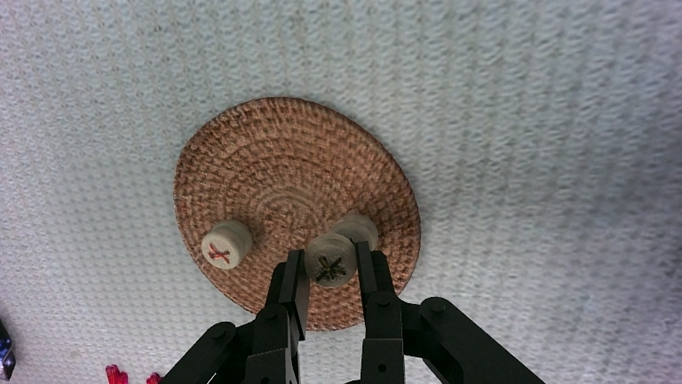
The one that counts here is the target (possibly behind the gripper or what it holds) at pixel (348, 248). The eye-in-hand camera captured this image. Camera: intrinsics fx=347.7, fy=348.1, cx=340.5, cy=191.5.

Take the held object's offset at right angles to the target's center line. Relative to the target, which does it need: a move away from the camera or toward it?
away

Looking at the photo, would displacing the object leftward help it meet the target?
No

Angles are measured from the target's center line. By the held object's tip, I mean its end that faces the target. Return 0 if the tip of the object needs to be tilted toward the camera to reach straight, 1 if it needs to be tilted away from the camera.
0

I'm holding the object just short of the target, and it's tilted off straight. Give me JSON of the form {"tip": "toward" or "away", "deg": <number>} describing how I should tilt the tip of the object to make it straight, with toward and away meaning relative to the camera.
{"tip": "toward", "deg": 15}

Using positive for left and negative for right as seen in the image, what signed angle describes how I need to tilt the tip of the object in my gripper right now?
-7°
